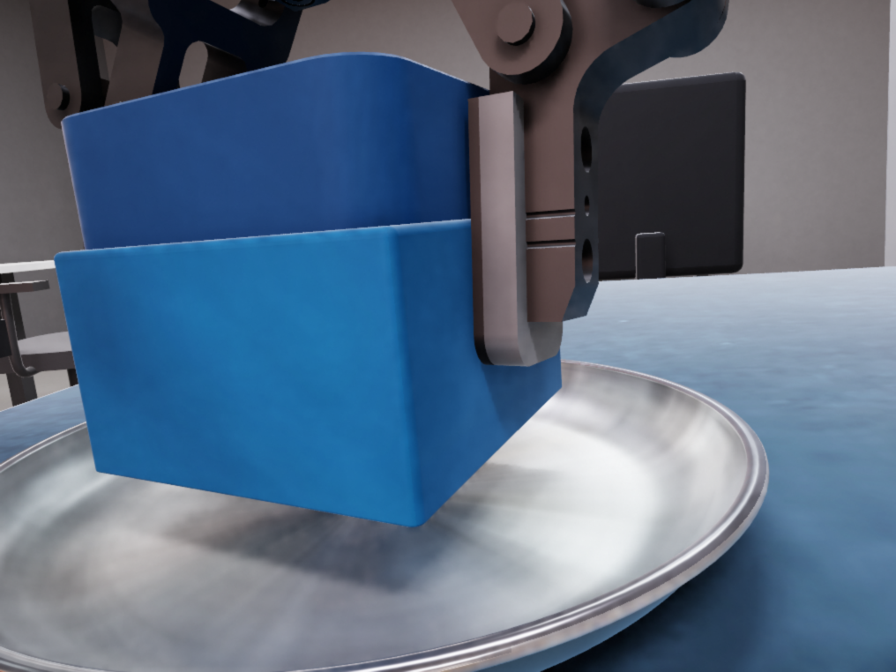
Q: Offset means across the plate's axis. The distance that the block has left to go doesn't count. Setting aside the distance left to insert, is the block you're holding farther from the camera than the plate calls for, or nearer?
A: Nearer
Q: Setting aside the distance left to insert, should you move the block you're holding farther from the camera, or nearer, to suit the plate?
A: Farther
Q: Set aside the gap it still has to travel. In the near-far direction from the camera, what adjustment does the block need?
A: Move it farther from the camera.
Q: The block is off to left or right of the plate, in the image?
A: Left
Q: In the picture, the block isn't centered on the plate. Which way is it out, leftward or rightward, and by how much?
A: Leftward, 2.6 mm
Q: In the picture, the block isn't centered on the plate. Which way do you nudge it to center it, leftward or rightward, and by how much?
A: Rightward, 2.6 mm
